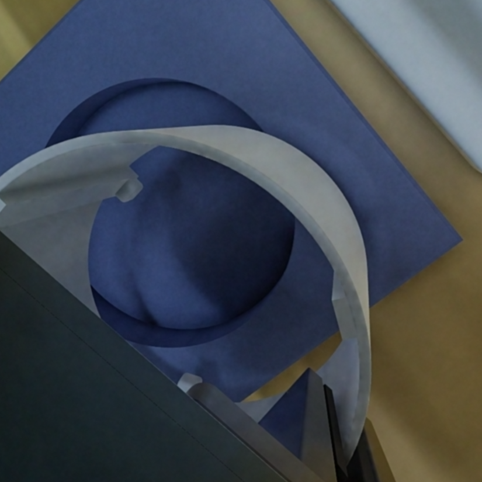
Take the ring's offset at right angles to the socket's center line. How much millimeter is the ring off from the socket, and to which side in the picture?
22.4 mm to the right
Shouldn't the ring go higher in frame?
Yes
